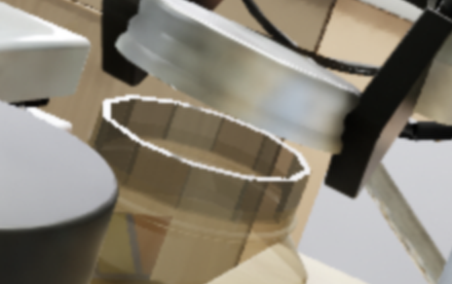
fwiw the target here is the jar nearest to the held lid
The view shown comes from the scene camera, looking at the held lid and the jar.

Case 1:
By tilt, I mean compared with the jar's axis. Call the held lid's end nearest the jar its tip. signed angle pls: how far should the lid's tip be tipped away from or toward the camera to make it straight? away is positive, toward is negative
+6°

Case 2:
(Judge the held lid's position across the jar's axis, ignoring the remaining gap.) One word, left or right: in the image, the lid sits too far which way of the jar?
right

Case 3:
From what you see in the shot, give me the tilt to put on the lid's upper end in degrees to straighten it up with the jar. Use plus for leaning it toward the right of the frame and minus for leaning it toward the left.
-7°

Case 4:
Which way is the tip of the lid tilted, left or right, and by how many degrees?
Left, 7 degrees

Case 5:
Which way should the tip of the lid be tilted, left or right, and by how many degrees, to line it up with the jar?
Right, 7 degrees
